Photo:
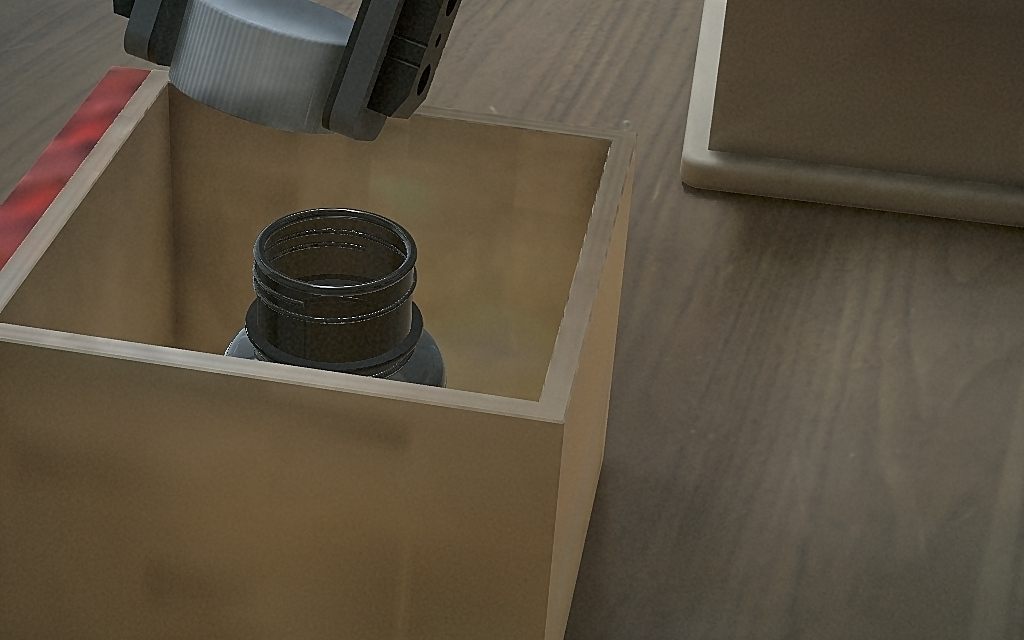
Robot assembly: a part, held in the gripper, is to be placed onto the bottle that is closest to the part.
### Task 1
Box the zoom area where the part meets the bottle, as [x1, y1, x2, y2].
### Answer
[0, 0, 560, 560]
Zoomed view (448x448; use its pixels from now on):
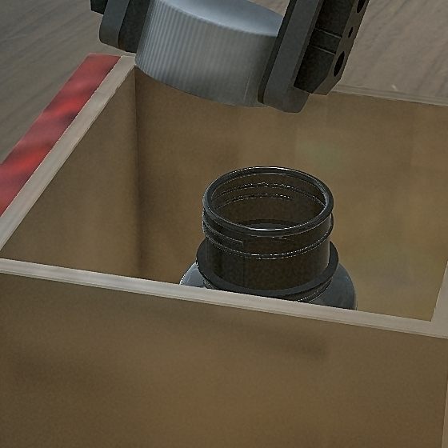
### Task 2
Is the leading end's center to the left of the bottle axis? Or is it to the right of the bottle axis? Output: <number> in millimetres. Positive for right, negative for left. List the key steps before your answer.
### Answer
Leading end at (207, 80), bottle at (268, 196)
Gap along the axis ≈ 25.5 mm
Pushed straight on, it lands at (208, 170)
Its miss has a component of 60.5 px left
Scale that way ≈ 3.99 px/mm
Offset = 60.5 / 3.99 = 15.2 mm
So: -15.2
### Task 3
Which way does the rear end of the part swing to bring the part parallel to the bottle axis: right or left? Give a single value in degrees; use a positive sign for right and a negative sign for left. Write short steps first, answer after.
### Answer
Leading end at (207, 80)
10 mm back along its center line: (218, 41)
If it were straight, that would be at (207, 43)
The difference has a component of 10.8 px right
At about 4.14 px/mm, that's 10.8 / 4.14 = 2.6 mm
Its rear end leans asin(2.6 / 10) = 15° that way, so its leading end points left
So: -15
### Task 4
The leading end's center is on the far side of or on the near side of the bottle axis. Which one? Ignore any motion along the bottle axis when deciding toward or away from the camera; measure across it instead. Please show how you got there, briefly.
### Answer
Leading end at (207, 80), bottle at (268, 196)
Gap along the axis ≈ 25.5 mm
Pushed straight on, it lands at (208, 170)
Its miss has a component of 26.2 px to the far side
Scale that way ≈ 2.0 px/mm
Offset = 26.2 / 2.0 = 13.1 mm
So: far side
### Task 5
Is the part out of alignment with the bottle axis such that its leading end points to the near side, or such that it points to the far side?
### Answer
near side
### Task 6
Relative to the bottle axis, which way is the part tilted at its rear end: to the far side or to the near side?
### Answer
far side
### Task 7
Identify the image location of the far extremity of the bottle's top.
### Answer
(267, 164)
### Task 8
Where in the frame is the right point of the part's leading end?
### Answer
(279, 99)
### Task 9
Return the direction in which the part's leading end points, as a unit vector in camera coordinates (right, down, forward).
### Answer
[-0.30, 0.90, 0.31]
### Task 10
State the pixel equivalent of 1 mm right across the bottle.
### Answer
4.0
